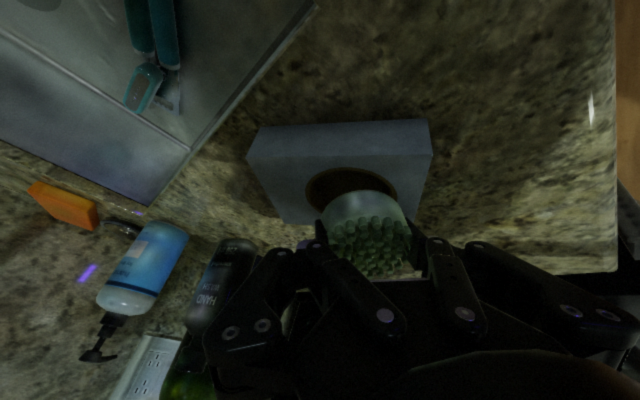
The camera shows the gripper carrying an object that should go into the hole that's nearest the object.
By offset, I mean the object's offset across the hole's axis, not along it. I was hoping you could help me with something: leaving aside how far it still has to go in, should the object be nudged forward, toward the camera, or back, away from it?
forward

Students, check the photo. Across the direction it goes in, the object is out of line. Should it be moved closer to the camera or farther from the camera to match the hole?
Closer

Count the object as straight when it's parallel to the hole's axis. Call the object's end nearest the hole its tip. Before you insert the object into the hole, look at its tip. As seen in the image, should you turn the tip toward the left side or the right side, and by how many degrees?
The right side, 12 degrees

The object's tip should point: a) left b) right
b

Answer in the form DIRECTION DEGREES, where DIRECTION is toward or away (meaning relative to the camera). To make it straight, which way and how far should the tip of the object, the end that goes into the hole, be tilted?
toward 12

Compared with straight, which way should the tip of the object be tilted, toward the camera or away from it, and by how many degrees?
Toward the camera, 12°

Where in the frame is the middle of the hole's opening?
[349, 199]

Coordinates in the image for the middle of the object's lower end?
[359, 217]

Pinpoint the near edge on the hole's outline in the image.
[351, 170]

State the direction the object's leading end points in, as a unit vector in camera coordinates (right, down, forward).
[-0.03, -0.67, 0.74]

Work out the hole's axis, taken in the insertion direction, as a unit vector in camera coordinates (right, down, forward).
[0.17, -0.81, 0.57]

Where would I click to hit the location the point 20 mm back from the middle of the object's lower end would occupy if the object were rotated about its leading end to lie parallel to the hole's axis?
[357, 241]
